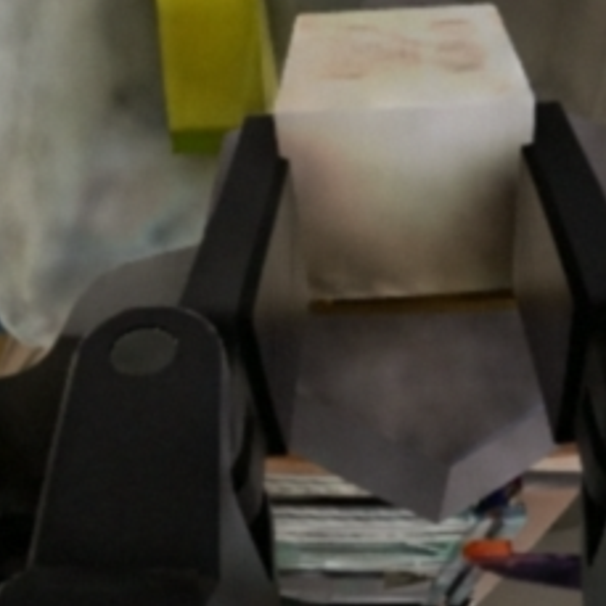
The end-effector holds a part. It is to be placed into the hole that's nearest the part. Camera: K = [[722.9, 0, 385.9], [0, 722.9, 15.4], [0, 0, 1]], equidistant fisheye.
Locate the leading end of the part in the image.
[408, 229]

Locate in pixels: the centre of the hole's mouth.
[430, 218]

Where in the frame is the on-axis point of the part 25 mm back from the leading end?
[400, 73]

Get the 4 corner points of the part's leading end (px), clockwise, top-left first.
[315, 177], [492, 167], [523, 289], [301, 302]

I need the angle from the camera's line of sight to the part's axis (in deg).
51°

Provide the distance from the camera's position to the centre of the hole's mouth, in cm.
12.2 cm

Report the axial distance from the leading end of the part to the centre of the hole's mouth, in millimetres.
11.9 mm

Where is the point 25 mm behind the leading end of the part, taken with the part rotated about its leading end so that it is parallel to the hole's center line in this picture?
[412, 94]

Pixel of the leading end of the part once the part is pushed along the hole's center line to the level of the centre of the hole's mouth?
[406, 278]

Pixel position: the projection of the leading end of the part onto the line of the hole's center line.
[434, 168]

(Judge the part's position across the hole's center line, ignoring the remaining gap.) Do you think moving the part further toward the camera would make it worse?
Yes

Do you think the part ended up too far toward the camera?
Yes

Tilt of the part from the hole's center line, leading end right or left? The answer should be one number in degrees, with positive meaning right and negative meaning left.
4

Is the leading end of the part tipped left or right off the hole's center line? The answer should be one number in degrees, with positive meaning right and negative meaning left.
4

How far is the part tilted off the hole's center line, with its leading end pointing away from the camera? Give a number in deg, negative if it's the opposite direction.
-11

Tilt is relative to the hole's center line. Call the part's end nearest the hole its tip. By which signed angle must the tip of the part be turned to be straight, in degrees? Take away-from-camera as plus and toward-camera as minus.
+11°

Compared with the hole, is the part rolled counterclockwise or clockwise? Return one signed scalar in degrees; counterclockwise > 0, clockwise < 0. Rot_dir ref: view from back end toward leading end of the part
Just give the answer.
0
